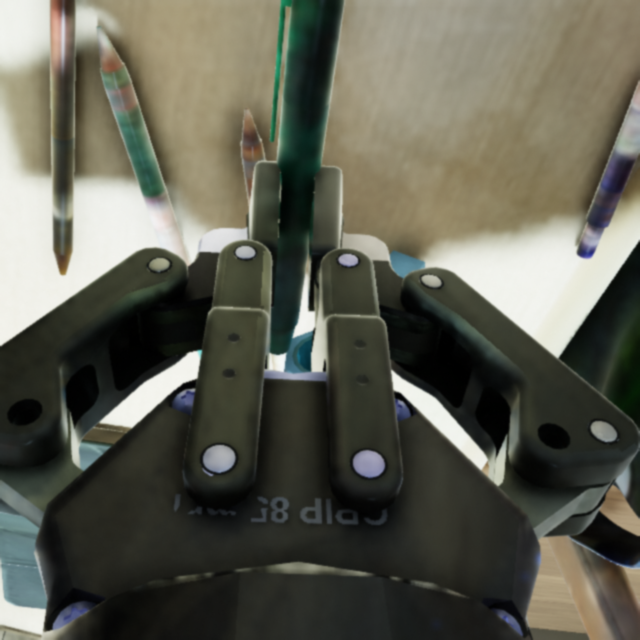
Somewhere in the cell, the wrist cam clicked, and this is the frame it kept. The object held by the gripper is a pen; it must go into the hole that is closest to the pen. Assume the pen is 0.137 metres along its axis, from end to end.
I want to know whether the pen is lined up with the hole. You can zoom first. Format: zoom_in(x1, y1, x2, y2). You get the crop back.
zoom_in(170, 250, 400, 480)
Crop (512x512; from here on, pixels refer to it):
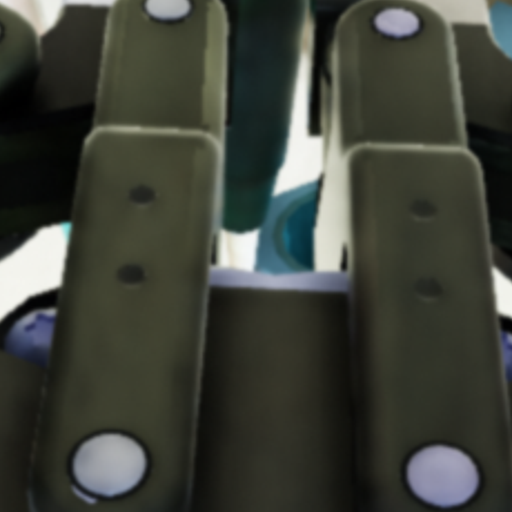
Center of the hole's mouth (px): [337, 233]
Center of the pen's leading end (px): [239, 212]
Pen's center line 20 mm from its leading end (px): [249, 124]
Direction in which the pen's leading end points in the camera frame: [-0.12, 0.66, 0.74]
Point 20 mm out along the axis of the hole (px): [333, 139]
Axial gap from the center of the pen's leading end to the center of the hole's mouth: 5 mm
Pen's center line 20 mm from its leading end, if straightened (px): [229, 115]
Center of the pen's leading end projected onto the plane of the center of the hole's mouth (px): [241, 234]
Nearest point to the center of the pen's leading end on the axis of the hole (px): [336, 210]
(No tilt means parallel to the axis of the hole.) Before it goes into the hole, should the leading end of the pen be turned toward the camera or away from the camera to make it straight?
toward
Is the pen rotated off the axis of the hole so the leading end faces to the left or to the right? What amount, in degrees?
8 deg left
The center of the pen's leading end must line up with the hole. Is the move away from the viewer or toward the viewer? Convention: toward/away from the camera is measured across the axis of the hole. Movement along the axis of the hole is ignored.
Toward
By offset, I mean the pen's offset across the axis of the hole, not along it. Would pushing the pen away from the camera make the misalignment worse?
Yes
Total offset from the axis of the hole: 15 mm
